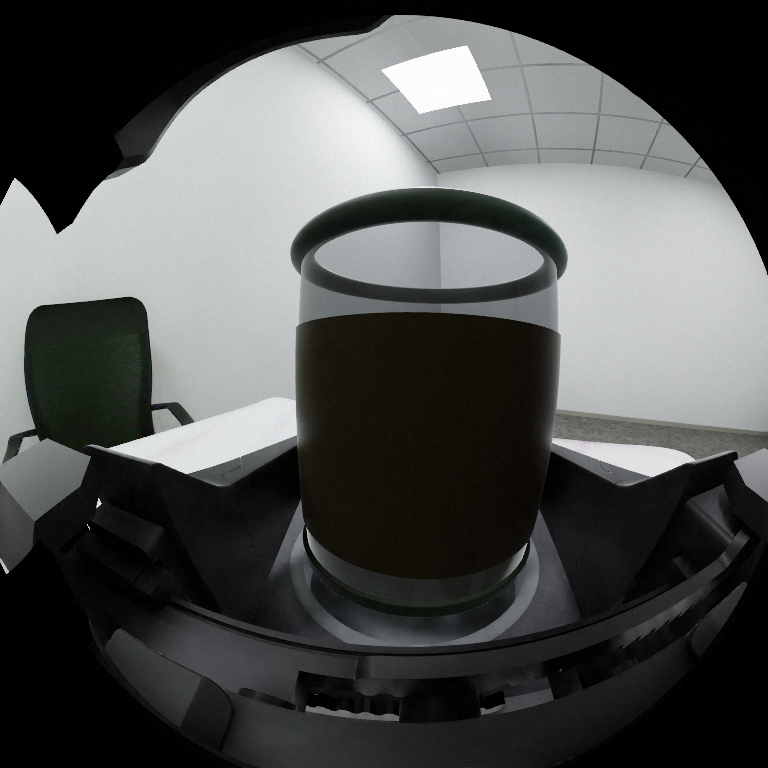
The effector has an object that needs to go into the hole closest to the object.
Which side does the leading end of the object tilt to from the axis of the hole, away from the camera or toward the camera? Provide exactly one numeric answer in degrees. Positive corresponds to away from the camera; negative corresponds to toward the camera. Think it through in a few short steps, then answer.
If it were straight, the object would be seen about 49° from end-on
It's seen about 56° from end-on
Its upper end leans 56 - 49 = 7° away from the camera, so its leading end points toward the camera
Answer: -7
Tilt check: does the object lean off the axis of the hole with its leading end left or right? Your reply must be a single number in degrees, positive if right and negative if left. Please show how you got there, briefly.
Leading end at (416, 536)
50 mm back along its center line: (425, 406)
If it were straight, that would be at (423, 411)
The difference has a component of 2.6 px right
At about 3.12 px/mm, that's 2.6 / 3.12 = 0.8 mm
Its upper end leans asin(0.8 / 50) = 1° that way, so its leading end points left
Answer: -1
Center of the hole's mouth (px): (416, 548)
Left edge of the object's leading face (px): (311, 523)
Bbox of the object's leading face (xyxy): [304, 491, 526, 618]
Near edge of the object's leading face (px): (410, 618)
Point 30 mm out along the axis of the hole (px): (420, 485)
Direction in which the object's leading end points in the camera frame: [-0.03, 1.00, 0.07]
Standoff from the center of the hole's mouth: 6.3 mm
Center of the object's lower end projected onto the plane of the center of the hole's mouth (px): (416, 548)
